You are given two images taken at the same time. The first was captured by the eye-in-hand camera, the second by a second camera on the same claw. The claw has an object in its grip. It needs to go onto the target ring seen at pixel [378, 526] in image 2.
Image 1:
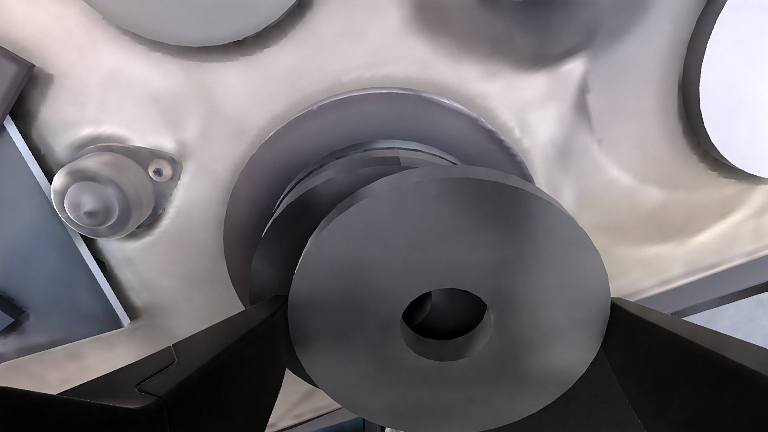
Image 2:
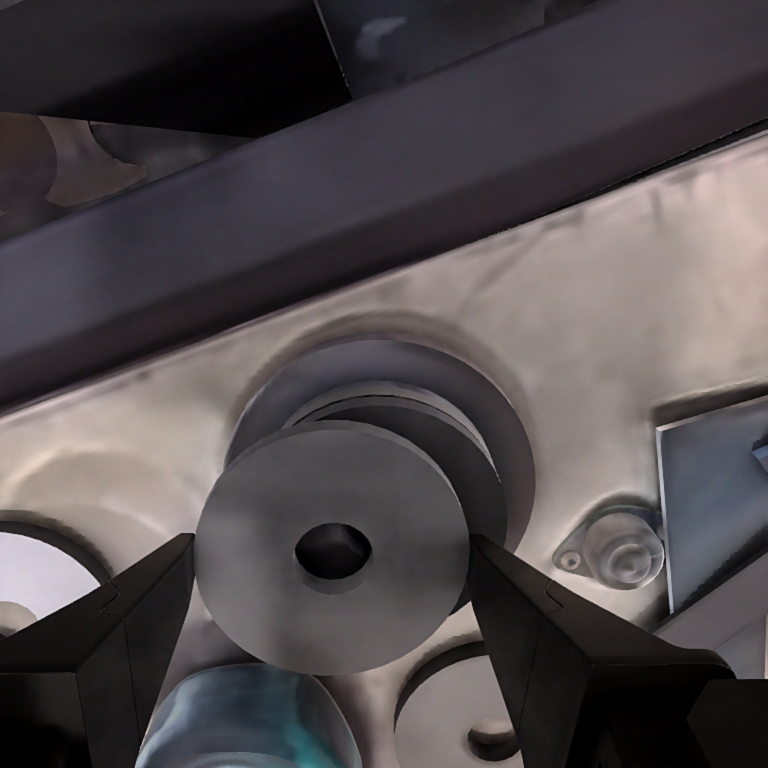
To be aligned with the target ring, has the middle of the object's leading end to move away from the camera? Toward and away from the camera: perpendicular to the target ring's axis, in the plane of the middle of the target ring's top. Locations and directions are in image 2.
no

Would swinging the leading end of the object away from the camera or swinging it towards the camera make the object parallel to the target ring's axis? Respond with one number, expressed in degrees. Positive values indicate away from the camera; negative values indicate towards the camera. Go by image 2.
-1

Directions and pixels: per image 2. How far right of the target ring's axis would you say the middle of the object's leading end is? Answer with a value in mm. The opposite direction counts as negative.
-13
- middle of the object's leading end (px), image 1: (443, 306)
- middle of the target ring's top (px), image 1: (391, 299)
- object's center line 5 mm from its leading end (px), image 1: (445, 319)
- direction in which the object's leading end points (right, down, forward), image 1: [0.02, -0.43, 0.90]
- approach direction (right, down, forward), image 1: [-0.04, -0.41, 0.91]
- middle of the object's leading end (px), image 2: (333, 545)
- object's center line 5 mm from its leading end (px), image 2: (333, 554)
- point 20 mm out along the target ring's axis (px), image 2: (379, 564)
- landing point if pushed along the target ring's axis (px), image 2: (334, 532)
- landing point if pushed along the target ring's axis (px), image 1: (438, 290)
